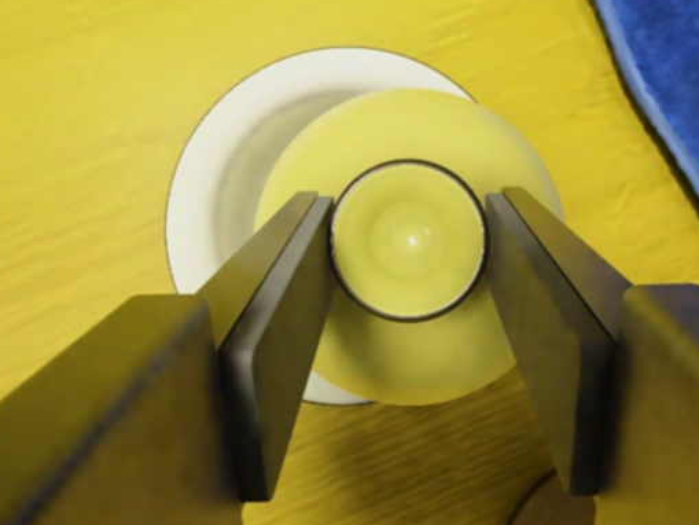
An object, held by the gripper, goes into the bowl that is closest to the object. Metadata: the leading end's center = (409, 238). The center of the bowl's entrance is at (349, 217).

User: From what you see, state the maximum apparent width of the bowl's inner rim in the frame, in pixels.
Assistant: 345
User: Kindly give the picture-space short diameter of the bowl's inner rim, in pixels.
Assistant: 335
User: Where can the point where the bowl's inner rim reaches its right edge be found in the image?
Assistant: (518, 217)
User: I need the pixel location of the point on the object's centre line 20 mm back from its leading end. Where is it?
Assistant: (408, 238)
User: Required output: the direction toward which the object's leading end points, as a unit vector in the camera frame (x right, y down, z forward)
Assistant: [0.01, 0.13, 0.99]
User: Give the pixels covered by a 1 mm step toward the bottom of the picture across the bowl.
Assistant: 4.0
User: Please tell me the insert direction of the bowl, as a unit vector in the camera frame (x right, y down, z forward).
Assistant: [-0.05, 0.13, 0.99]
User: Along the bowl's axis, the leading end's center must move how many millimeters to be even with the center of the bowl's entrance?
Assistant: Can't tell exactly from nearly end-on: roughly 0 to 12 mm. A side view would help.
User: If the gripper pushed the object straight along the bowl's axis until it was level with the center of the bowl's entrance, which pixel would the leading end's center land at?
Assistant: (408, 238)
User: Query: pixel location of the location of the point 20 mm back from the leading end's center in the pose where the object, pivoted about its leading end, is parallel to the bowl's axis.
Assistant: (415, 239)
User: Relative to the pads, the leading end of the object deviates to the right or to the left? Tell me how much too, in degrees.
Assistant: 1° right
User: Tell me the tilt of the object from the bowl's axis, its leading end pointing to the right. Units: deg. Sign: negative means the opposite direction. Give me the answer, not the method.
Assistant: +4
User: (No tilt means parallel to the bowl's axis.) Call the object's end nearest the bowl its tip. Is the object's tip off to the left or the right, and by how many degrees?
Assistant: The right, 4°
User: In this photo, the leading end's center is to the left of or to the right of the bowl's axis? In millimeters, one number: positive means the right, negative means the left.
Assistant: +15
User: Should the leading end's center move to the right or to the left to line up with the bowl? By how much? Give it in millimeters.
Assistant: 15 mm left
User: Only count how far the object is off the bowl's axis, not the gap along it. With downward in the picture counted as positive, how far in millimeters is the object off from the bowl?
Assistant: +5 mm
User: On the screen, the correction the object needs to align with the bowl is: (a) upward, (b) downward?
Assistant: (a) upward
